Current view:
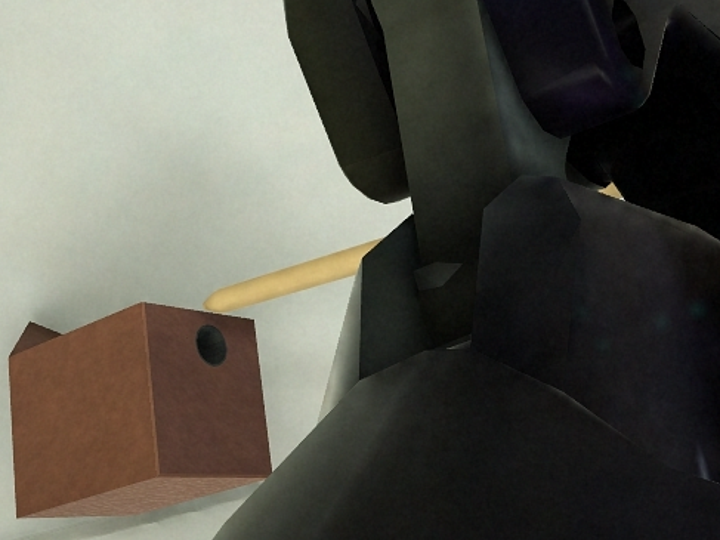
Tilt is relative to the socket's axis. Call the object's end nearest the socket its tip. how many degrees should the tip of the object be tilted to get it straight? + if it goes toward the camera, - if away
+4°

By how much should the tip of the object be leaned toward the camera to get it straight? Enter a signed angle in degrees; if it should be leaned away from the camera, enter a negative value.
4°

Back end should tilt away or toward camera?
away

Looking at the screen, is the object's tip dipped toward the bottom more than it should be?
No

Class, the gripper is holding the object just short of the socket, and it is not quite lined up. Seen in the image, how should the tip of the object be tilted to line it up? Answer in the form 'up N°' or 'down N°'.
down 4°

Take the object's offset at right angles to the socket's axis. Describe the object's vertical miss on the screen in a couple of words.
Too far up

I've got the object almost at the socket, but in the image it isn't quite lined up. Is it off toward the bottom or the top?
top

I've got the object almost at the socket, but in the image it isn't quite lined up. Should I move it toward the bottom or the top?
bottom

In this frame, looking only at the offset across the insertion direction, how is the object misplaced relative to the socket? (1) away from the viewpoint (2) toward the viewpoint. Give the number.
2

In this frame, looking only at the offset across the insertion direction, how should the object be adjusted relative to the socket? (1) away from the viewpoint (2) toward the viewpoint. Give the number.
1
